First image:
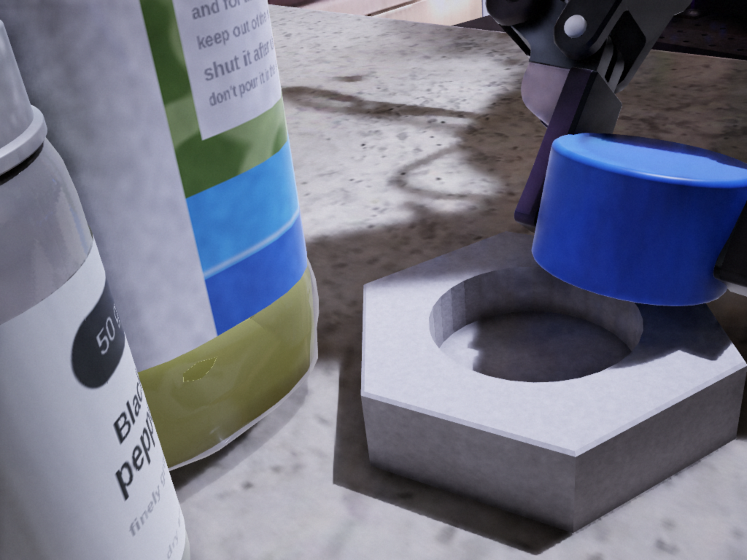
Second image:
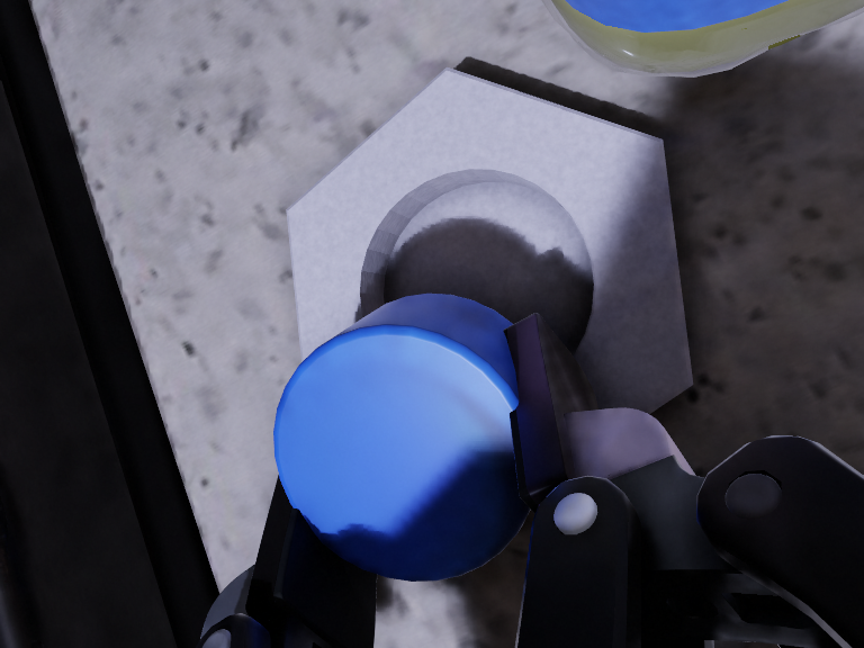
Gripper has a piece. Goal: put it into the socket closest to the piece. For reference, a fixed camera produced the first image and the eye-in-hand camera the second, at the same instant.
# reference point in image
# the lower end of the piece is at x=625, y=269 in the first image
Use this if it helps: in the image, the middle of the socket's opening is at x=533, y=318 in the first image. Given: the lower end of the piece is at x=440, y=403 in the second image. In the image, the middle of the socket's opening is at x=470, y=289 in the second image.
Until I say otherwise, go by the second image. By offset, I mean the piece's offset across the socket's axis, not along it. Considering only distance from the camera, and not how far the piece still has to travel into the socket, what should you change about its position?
Move it closer to the camera
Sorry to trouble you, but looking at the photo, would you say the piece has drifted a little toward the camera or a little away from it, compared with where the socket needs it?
away
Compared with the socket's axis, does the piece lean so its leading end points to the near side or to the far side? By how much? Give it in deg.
2.1 degrees to the far side
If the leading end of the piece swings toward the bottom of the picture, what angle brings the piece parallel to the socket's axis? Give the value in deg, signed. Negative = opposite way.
13.9
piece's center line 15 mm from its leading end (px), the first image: x=640, y=204
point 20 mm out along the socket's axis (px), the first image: x=532, y=238
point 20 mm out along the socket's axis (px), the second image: x=440, y=282
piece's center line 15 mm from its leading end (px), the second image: x=418, y=433
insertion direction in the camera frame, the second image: [0.31, 0.01, 0.95]
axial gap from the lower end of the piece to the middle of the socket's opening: 7.5 mm
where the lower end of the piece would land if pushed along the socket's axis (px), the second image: x=451, y=399
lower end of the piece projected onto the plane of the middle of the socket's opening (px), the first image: x=623, y=298
